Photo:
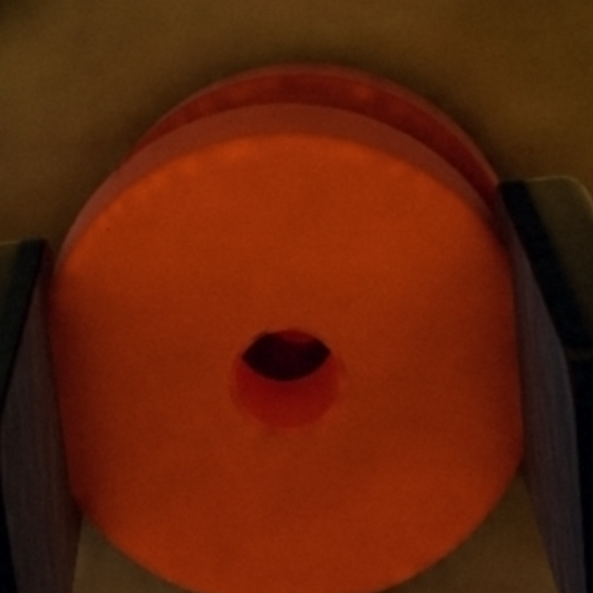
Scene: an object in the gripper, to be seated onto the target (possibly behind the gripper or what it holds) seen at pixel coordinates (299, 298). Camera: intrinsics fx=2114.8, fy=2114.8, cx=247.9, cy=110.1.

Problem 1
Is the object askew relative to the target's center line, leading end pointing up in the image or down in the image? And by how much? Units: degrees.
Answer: 7° up
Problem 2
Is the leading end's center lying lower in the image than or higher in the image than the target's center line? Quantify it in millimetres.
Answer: 0.3 mm lower
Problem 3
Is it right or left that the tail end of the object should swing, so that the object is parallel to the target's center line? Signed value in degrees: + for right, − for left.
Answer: -5
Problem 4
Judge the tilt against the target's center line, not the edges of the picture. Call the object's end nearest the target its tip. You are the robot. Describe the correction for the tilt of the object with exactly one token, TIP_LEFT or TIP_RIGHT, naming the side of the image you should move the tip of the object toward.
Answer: TIP_RIGHT
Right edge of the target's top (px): [527, 302]
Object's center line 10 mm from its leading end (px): [288, 382]
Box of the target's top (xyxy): [79, 74, 526, 513]
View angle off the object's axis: 20°
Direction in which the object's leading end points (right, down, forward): [-0.01, -0.25, 0.97]
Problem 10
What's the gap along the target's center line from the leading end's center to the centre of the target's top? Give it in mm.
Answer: Hard to tell from nearly end-on: roughly 4 to 22 mm. A look from the side would help.
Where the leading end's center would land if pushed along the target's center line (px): [294, 301]
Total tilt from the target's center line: 9°
